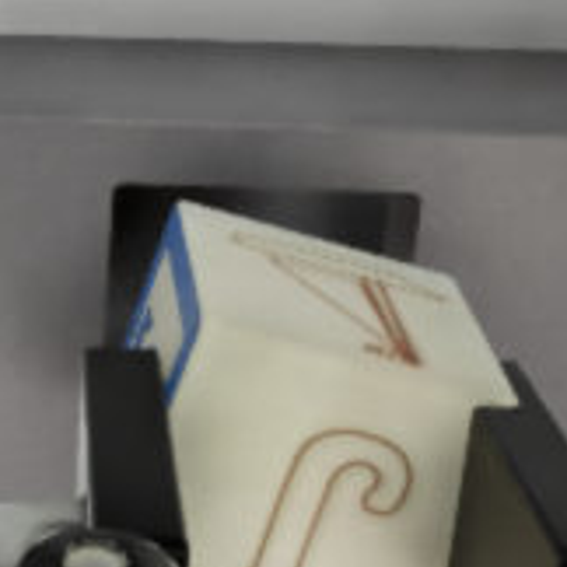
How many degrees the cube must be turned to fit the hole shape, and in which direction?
14.6° counterclockwise
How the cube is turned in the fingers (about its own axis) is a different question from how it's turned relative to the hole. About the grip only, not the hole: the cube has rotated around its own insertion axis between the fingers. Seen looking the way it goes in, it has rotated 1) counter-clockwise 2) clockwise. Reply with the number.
2
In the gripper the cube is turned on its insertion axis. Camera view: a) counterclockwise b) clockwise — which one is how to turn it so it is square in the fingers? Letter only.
a
